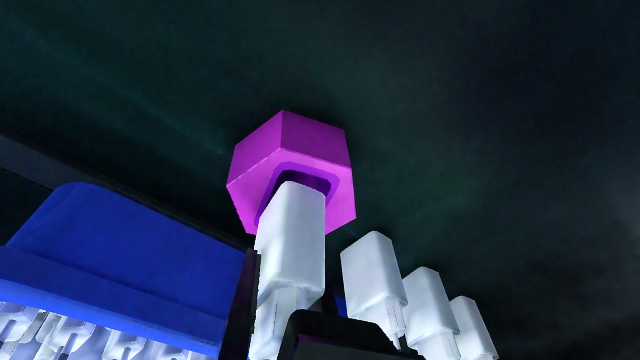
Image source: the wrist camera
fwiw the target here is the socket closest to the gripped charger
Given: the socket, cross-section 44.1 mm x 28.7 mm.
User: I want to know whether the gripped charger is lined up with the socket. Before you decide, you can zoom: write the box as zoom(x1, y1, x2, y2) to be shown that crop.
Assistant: zoom(120, 40, 440, 360)
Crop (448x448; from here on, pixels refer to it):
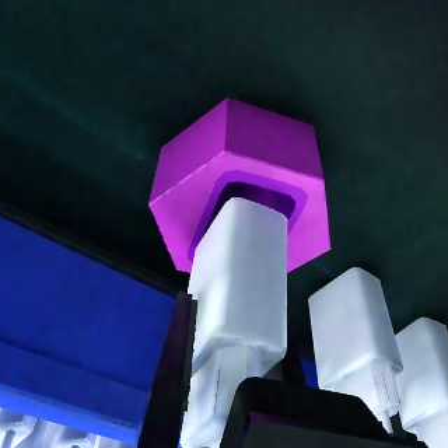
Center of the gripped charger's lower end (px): (239, 235)
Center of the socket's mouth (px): (244, 228)
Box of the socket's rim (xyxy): [193, 177, 301, 271]
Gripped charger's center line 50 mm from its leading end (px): (226, 357)
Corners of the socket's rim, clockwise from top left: (227, 177), (301, 197), (259, 271), (193, 257)
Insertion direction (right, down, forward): [-0.05, -0.65, 0.76]
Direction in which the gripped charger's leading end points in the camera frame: [0.02, -0.69, 0.72]
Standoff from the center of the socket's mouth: 4 mm
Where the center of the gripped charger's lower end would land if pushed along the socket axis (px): (239, 228)
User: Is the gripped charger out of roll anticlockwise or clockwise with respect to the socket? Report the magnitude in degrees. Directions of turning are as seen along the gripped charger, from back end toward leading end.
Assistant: Clockwise, 6.2°
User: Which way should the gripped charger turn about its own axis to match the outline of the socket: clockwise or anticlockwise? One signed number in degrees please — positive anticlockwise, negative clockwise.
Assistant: 6.2
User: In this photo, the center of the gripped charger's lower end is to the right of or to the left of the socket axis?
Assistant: Left
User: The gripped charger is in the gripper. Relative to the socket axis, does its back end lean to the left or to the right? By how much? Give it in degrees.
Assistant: Left, 3.9°
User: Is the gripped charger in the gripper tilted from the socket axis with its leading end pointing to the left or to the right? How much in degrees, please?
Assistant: Right, 3.9°
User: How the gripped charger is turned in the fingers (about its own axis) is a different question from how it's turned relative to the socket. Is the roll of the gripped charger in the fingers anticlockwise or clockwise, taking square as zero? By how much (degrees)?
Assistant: Clockwise, 7.6°
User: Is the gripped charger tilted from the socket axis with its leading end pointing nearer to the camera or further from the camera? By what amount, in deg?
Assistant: Nearer, 3.1°
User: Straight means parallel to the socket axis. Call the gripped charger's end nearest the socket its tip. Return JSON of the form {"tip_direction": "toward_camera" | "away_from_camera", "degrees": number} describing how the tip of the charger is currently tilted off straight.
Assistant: {"tip_direction": "toward_camera", "degrees": 3.1}
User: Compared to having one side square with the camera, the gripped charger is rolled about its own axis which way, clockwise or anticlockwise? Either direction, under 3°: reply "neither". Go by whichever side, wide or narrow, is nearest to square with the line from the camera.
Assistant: Clockwise
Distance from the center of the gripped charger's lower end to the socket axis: 2 mm
